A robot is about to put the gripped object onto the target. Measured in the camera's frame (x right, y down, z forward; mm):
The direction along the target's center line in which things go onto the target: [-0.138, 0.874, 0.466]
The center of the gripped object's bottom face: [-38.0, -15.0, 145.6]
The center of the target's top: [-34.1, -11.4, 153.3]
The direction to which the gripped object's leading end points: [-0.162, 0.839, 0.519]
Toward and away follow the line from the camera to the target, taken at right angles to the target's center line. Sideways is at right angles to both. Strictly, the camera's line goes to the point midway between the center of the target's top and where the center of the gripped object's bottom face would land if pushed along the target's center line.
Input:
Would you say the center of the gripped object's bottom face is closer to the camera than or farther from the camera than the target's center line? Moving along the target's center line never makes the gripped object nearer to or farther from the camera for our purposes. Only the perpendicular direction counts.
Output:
closer
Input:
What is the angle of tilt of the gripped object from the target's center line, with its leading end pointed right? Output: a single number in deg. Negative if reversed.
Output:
-1
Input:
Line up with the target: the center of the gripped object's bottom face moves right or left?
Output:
right
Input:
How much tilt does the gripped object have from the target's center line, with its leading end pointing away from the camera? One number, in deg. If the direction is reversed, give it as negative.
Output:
4
